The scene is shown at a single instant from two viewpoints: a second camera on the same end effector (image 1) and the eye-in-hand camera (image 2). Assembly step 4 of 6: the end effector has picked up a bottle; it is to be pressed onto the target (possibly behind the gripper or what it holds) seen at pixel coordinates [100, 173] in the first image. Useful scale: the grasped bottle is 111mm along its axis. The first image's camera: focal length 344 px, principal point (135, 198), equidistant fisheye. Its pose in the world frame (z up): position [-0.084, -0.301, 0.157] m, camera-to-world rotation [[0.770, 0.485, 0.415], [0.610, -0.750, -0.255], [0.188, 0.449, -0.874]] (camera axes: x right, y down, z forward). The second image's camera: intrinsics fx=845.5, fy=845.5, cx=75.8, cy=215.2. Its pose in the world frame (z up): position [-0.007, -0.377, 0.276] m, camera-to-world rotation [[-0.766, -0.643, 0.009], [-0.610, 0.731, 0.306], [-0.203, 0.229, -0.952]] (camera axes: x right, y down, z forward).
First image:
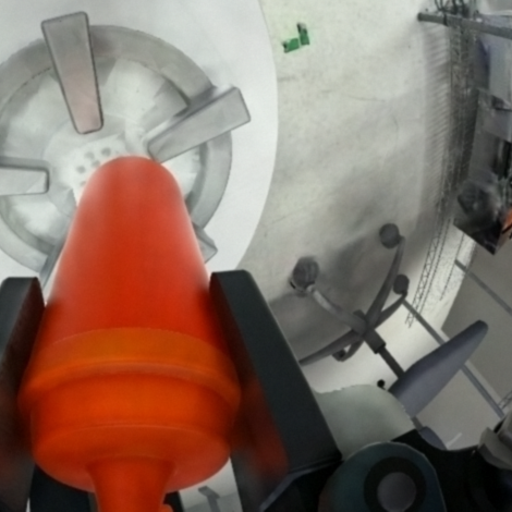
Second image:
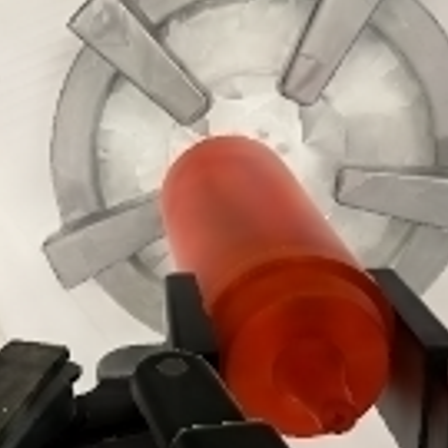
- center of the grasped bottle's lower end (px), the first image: (131, 202)
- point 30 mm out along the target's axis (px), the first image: (108, 203)
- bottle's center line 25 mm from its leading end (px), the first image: (131, 237)
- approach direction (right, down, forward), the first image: [-0.19, -0.45, 0.87]
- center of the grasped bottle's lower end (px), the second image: (226, 198)
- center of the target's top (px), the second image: (255, 164)
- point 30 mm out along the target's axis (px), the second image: (255, 182)
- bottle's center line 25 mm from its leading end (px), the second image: (241, 227)
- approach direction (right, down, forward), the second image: [0.20, -0.23, 0.95]
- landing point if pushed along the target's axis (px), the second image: (230, 173)
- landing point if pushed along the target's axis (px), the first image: (117, 165)
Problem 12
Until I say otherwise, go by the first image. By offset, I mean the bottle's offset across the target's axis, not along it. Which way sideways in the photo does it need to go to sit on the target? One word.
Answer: left
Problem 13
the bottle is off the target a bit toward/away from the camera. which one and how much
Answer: toward, 1.3 mm
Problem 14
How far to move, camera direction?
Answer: 1.3 mm away from the camera.
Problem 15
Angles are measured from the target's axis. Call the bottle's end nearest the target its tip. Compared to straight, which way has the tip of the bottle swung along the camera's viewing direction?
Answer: Away from the camera
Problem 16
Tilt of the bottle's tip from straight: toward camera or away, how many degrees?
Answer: Away, 6°
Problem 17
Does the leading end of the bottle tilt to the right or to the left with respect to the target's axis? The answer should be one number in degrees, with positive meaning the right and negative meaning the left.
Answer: 9
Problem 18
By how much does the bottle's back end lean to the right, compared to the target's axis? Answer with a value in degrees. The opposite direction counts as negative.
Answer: -9
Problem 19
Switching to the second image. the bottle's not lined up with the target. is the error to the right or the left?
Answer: to the left
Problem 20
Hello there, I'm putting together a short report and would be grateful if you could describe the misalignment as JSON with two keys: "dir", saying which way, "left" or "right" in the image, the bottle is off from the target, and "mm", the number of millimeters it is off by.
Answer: {"dir": "left", "mm": 7.7}
